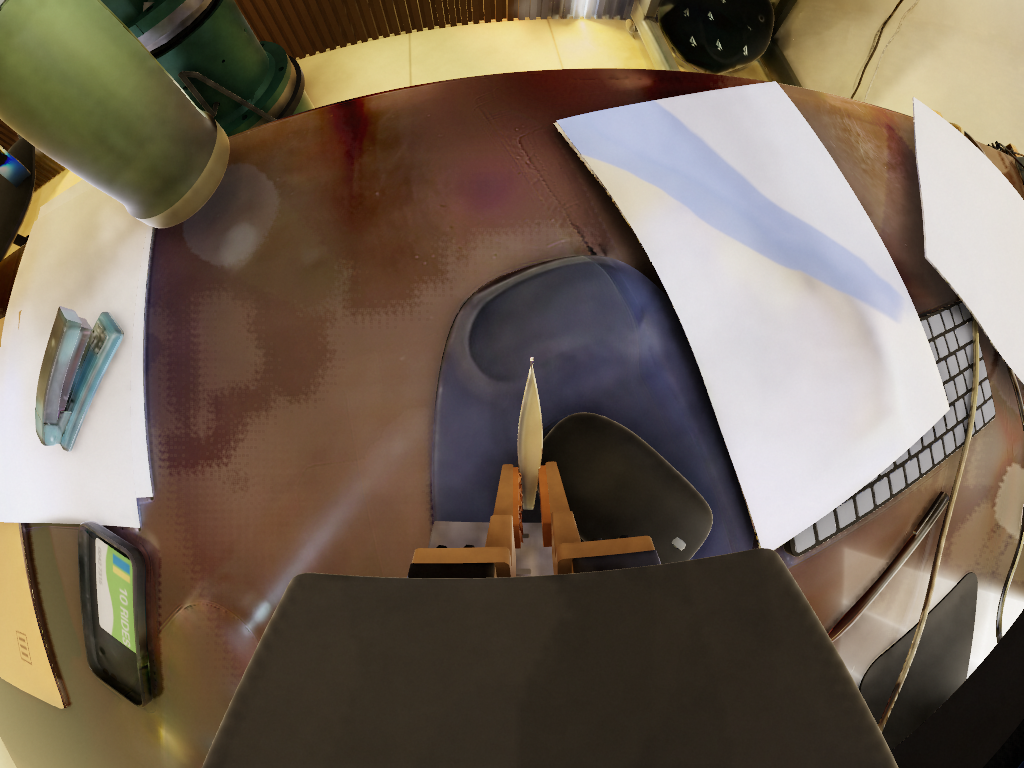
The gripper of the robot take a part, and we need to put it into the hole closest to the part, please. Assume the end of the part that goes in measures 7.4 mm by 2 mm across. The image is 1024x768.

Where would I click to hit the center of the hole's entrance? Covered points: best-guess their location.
(519, 535)
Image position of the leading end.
(528, 508)
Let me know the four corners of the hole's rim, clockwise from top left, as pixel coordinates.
(509, 533), (529, 533), (529, 538), (509, 538)
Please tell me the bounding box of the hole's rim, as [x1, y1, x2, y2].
[509, 533, 529, 538]
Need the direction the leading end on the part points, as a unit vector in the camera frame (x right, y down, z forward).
[0.00, 0.89, 0.45]
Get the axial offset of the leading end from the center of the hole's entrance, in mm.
14
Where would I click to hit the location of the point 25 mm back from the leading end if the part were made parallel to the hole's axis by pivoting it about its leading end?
(529, 458)
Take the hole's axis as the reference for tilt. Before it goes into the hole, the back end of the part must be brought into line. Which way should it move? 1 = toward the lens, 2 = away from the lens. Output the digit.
2
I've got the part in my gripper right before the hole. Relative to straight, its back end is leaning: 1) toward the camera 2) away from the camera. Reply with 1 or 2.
1
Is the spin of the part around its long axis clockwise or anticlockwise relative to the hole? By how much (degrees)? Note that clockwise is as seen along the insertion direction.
1° clockwise
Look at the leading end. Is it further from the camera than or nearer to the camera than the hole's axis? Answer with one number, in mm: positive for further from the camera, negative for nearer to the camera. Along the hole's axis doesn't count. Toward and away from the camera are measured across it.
+2
